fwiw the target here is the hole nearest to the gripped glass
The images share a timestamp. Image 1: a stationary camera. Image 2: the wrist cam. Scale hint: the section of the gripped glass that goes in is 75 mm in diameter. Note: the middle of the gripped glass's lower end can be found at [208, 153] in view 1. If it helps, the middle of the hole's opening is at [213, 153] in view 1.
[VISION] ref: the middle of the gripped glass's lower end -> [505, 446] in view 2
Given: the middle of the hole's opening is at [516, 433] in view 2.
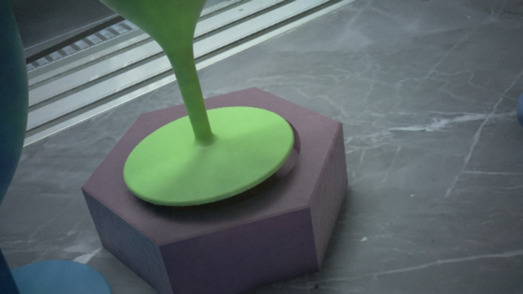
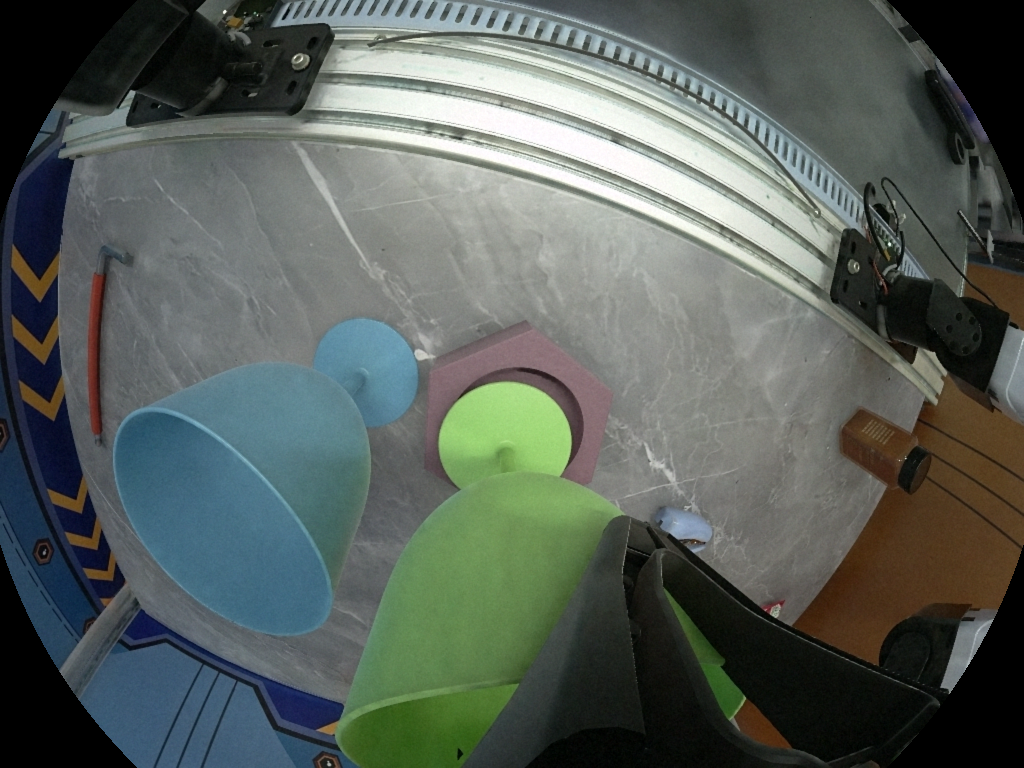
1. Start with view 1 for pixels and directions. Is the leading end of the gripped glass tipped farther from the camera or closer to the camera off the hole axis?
closer

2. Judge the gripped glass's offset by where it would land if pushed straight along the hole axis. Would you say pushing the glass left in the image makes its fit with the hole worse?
Yes

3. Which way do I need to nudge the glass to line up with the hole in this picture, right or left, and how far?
Right, 2.1 mm

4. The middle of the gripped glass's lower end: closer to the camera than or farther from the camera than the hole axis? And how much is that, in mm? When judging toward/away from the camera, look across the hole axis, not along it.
closer, 8.2 mm

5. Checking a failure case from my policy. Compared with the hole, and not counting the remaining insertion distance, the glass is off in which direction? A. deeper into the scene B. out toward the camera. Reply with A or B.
B

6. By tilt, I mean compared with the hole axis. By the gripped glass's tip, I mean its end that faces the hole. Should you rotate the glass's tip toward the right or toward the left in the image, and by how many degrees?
Toward the left, 2.5°

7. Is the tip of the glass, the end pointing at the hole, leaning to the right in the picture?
Yes
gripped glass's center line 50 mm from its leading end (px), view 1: [178, 48]
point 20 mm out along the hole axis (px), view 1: [205, 115]
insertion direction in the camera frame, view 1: [0.15, 0.82, 0.56]
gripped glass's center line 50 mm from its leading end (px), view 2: [511, 491]
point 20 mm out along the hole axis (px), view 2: [519, 449]
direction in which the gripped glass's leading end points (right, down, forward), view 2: [-0.07, -0.24, 0.97]
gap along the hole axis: 5.9 mm
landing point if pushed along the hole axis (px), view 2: [504, 441]
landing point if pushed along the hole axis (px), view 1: [211, 164]

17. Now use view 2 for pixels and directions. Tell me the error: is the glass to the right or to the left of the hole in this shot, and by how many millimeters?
To the left, 7.4 millimeters

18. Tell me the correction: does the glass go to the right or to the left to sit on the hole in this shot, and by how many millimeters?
To the right, 7.4 millimeters

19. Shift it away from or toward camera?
Toward

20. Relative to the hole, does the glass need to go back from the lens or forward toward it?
Forward toward the lens, 4.2 mm.
